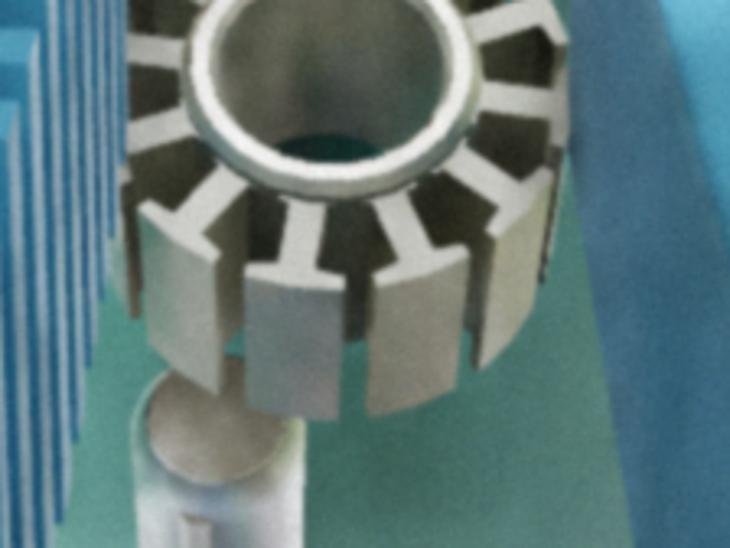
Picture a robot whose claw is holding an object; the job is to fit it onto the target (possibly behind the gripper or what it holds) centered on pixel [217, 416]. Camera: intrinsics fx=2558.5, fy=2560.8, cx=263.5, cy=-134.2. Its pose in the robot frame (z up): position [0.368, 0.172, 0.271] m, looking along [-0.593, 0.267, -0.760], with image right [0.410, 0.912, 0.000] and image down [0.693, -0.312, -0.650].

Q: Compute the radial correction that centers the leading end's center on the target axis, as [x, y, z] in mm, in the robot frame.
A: [0.1, -4.8, 0.0]
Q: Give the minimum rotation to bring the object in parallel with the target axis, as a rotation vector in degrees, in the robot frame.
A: [-1, -1, 0]
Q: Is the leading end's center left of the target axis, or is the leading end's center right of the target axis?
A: Right
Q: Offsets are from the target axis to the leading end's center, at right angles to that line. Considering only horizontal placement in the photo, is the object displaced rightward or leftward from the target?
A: It's displaced rightward.
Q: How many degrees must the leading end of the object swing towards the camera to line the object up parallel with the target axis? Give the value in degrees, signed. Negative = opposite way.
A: 1
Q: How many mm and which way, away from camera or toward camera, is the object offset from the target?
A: 2.1 mm away from the camera.
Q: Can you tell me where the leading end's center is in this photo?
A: (326,227)
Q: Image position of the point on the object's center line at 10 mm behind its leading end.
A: (330,82)
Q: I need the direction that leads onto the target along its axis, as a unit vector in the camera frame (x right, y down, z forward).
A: [0.00, 0.65, 0.76]
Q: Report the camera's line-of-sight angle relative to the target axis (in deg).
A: 28°
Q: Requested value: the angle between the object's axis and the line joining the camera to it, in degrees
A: 31°
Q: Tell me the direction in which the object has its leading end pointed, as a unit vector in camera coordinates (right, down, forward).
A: [0.00, 0.63, 0.78]
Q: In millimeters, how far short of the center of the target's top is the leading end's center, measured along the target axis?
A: 11.4 mm
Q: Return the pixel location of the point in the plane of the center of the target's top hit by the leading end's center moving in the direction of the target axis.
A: (321,373)
